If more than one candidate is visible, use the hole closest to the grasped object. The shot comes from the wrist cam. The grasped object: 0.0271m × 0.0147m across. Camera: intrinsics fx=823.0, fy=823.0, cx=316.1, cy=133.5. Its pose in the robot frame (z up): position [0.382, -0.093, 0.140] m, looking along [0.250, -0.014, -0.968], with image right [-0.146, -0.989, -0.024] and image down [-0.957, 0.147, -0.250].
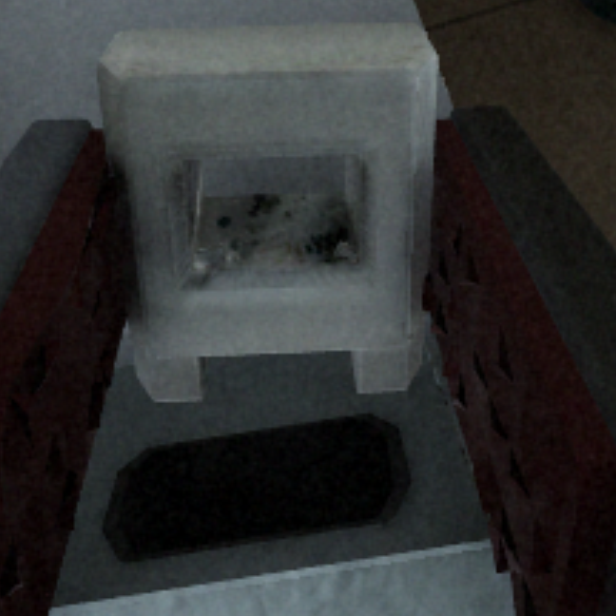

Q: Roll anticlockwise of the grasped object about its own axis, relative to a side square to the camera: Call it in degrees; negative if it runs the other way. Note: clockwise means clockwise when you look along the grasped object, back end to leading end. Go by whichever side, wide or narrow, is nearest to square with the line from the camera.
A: -1.0

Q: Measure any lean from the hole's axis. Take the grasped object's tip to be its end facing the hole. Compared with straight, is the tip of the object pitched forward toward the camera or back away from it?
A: The tip is pitched back away from the camera.

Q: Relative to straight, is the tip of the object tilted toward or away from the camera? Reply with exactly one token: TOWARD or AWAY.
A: AWAY

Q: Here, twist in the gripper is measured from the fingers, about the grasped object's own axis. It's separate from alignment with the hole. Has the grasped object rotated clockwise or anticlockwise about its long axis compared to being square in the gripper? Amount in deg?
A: 0.0°

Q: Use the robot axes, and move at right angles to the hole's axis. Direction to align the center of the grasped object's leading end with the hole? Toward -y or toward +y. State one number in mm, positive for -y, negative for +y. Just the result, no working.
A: -4.4

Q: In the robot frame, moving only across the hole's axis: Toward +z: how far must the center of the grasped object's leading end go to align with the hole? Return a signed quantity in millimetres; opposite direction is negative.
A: -1.4

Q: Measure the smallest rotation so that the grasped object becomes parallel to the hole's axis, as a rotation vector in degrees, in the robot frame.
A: [-3, 8, 6]

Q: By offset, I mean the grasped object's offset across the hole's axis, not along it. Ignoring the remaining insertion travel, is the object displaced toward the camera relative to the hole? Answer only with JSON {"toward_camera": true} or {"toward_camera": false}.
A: {"toward_camera": true}

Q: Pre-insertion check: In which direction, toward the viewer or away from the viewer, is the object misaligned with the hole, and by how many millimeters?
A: Toward the viewer, 2.1 mm

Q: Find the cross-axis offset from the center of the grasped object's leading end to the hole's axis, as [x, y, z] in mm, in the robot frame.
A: [0.8, 4.4, -1.4]

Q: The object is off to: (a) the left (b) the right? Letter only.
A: b

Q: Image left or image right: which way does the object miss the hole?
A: Image right

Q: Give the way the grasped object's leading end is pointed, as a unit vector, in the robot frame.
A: [-0.79, 0.11, -0.61]

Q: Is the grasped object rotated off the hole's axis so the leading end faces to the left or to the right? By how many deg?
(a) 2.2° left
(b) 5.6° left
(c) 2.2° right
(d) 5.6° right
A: b

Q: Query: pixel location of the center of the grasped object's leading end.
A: (280, 369)

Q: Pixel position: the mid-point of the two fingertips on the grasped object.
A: (275, 203)

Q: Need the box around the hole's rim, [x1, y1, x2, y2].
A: [117, 420, 397, 553]

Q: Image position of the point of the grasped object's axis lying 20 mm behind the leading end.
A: (272, 186)

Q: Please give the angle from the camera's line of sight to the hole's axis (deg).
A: 53.1

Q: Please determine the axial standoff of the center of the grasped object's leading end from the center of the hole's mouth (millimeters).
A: 13.4

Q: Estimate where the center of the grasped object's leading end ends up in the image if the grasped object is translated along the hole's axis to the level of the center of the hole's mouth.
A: (300, 484)
